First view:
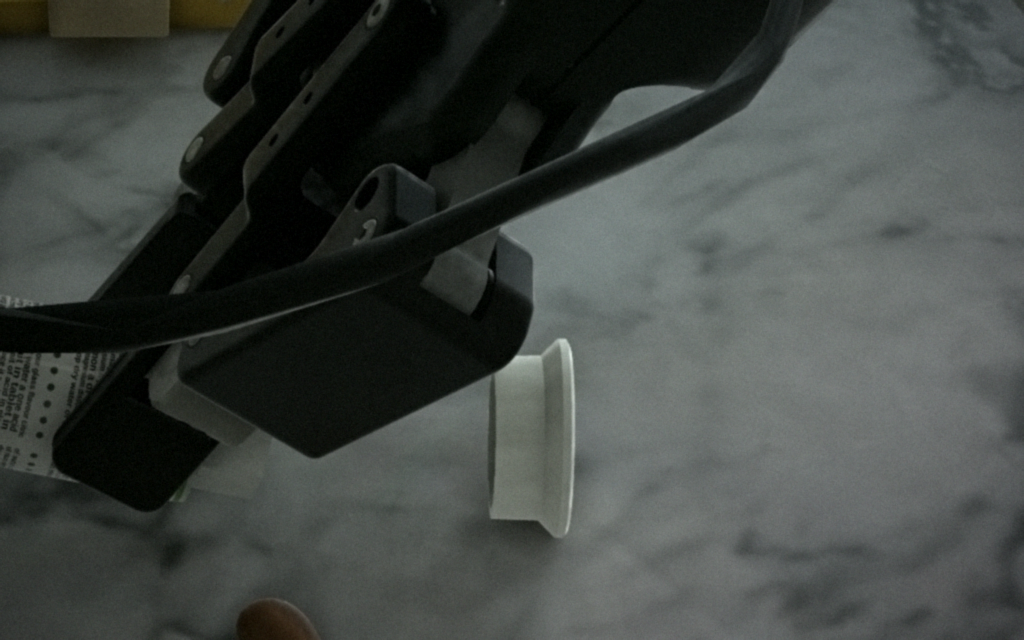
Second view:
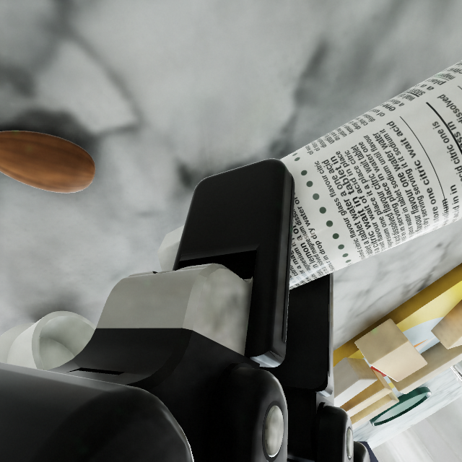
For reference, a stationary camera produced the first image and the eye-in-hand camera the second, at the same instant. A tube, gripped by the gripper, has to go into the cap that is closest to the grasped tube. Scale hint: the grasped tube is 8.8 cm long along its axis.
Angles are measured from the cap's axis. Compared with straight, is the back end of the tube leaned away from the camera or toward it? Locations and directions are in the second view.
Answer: Toward the camera

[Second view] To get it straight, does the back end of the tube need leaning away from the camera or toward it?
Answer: Away from the camera

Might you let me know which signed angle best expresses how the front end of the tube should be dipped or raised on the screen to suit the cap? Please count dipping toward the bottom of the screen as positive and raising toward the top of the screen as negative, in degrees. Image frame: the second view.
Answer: +10°

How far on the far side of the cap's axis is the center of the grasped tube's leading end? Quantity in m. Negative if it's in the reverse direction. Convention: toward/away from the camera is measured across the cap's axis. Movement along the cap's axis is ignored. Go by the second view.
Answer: -0.0015

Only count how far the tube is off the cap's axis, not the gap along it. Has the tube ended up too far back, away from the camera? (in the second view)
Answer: No
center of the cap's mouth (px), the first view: (491, 437)
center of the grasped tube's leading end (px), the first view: (264, 432)
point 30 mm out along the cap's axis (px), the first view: (320, 435)
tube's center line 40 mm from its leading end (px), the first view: (38, 386)
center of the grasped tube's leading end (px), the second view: (185, 274)
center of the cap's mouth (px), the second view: (78, 353)
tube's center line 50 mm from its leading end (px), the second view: (369, 186)
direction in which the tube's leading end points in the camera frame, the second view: [-0.86, 0.43, 0.28]
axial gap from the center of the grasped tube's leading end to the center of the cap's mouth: 0.0398 m
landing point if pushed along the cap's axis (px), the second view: (75, 356)
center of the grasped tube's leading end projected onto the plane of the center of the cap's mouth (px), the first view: (492, 435)
